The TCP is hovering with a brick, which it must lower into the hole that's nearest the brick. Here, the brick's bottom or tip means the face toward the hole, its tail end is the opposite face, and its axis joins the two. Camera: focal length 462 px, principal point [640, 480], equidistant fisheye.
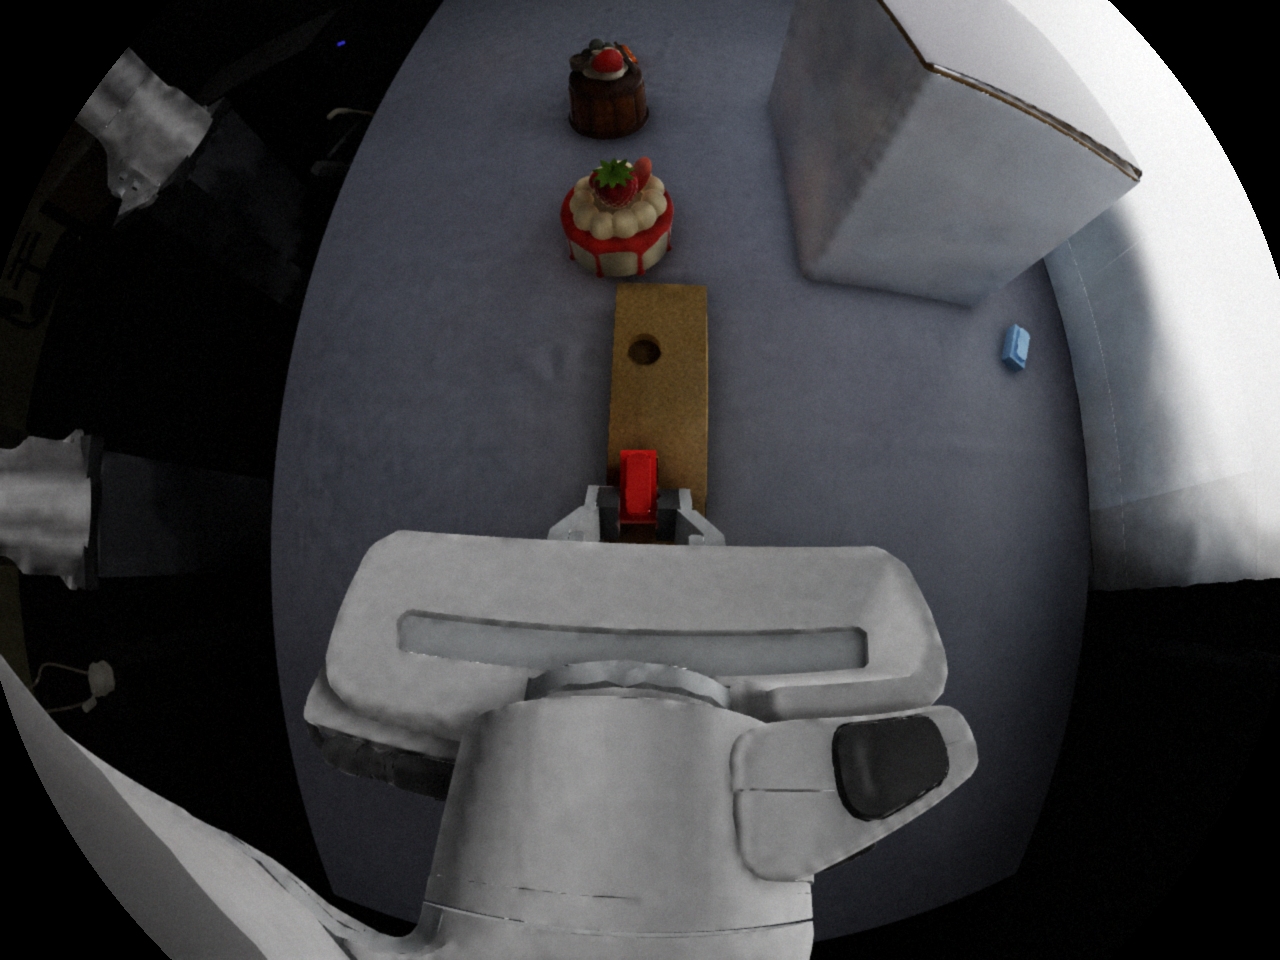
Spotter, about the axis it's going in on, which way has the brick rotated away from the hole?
Counterclockwise
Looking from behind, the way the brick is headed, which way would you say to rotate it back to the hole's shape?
Clockwise.
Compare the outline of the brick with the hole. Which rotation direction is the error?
Counterclockwise
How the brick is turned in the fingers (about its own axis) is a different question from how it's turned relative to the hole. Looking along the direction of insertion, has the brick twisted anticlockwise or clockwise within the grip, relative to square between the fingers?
anticlockwise
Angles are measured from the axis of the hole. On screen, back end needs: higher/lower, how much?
Lower, 6°
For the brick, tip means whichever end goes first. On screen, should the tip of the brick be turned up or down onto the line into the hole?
up
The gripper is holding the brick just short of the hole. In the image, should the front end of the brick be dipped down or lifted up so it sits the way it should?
up
